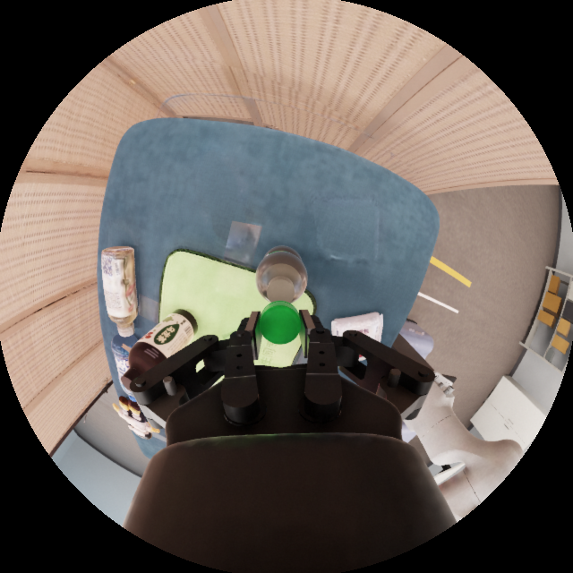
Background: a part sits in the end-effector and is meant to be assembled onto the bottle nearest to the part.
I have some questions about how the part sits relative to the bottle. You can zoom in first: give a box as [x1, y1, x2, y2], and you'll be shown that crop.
[230, 270, 330, 370]
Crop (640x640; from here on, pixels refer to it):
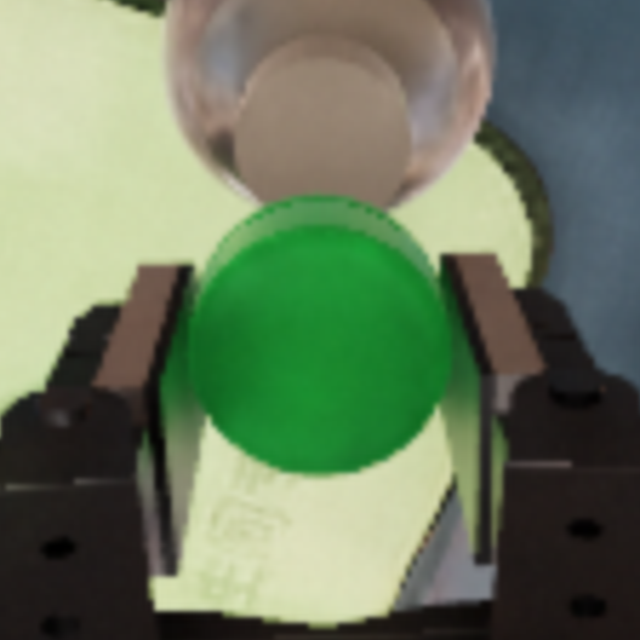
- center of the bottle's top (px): (322, 146)
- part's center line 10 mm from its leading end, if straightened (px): (318, 350)
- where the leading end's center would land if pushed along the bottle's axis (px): (323, 221)
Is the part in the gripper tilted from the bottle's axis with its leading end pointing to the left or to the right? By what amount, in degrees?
1° left
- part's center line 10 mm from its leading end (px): (319, 338)
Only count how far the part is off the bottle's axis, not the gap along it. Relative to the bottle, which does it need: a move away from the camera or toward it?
toward
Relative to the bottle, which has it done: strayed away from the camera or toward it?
away
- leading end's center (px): (319, 313)
